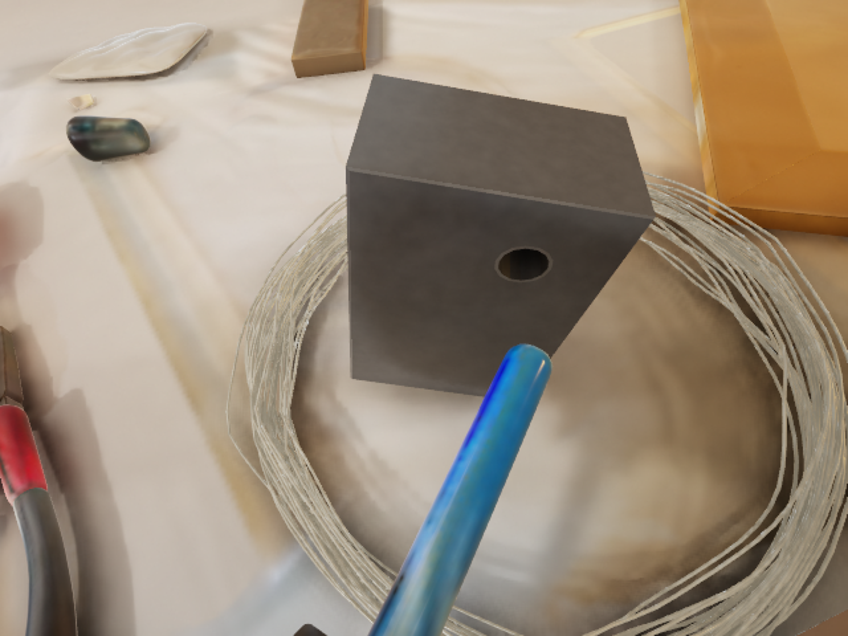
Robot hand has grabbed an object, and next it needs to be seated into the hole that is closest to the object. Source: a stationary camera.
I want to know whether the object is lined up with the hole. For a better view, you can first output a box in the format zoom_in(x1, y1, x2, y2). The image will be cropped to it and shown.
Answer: zoom_in(340, 240, 690, 590)
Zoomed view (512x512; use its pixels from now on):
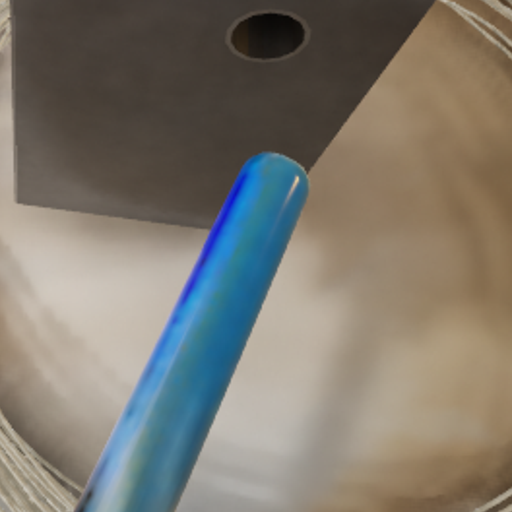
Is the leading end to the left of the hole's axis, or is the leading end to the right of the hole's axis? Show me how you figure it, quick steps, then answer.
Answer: Leading end at [282, 165], hole at [267, 37]
Gap along the axis ≈ 25.0 mm
Pushed straight in, it lands at [274, 23]
Its miss has a component of 7.5 px to the right
Scale that way ≈ 6.65 px/mm
Offset = 7.5 / 6.65 = 1.1 mm
So: right
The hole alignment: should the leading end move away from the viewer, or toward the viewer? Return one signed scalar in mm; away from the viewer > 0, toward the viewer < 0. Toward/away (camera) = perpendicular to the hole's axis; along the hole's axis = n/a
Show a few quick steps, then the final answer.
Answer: Leading end at [282, 165], hole at [267, 37]
Gap along the axis ≈ 25.0 mm
Pushed straight in, it lands at [274, 23]
Its miss has a component of 12.5 px toward the viewer
Scale that way ≈ 4.36 px/mm
Offset = 12.5 / 4.36 = 2.9 mm
So: 2.9
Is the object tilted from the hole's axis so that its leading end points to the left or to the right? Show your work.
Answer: Leading end at [282, 165]
30 mm back along its center line: [183, 380]
If it were straight, that would be at [297, 411]
The difference has a component of 113.8 px to the left
At about 9.42 px/mm, that's 113.8 / 9.42 = 12.1 mm
Its rear end leans asin(12.1 / 30) = 24° that way, so its leading end points to the right
So: right
